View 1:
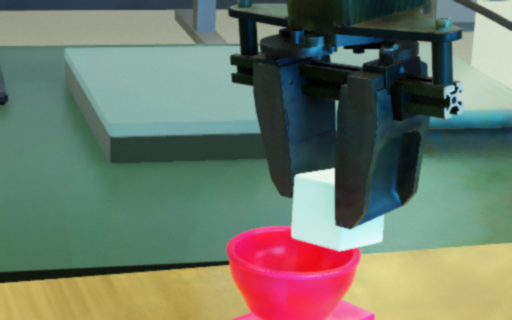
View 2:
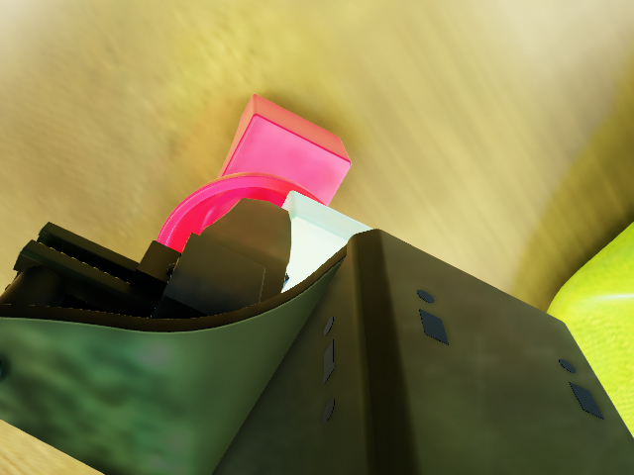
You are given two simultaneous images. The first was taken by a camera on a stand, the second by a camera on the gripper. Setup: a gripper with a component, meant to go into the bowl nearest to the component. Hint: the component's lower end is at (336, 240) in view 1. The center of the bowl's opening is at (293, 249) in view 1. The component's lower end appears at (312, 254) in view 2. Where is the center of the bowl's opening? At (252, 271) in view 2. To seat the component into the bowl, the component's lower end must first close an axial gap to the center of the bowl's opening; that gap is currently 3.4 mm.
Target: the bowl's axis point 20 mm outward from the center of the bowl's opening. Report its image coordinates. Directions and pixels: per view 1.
(296, 195)
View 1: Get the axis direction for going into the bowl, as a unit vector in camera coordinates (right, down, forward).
[-0.04, 0.95, 0.30]
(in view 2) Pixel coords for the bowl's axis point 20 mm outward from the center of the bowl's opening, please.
(253, 312)
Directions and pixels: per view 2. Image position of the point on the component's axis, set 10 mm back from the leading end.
(314, 268)
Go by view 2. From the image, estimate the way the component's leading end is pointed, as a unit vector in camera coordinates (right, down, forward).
[-0.06, -0.28, 0.96]
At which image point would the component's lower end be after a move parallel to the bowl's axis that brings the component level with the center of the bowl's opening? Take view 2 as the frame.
(311, 248)
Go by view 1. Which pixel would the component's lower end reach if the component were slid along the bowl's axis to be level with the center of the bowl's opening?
(336, 249)
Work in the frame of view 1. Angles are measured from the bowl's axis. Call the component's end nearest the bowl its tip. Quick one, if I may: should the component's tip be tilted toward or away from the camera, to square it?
Away
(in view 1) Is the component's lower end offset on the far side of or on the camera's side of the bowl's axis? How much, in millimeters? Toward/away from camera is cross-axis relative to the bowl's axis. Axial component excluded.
2.1 mm to the far side
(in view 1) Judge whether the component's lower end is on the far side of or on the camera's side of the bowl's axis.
far side
